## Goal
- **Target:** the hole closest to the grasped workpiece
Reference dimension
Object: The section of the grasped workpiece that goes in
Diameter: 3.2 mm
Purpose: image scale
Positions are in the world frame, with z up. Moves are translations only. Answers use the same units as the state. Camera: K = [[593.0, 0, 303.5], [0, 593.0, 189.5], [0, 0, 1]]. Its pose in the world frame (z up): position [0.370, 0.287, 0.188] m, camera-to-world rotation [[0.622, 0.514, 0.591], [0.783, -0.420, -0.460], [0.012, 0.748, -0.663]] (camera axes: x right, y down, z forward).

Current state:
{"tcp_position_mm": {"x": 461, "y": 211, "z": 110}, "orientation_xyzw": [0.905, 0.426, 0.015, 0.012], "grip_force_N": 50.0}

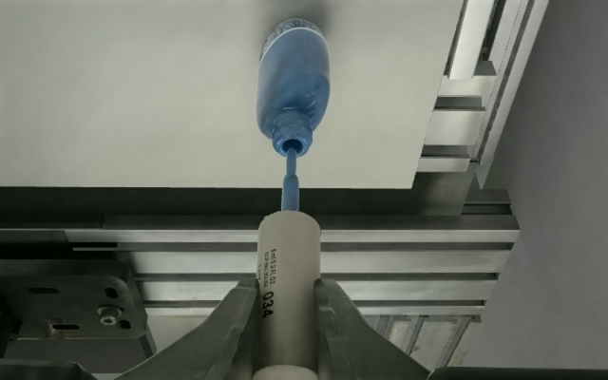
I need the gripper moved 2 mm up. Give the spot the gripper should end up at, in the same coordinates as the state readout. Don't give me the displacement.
{"x": 461, "y": 211, "z": 112}
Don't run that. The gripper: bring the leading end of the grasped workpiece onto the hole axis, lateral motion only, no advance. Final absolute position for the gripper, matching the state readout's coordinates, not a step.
{"x": 461, "y": 211, "z": 110}
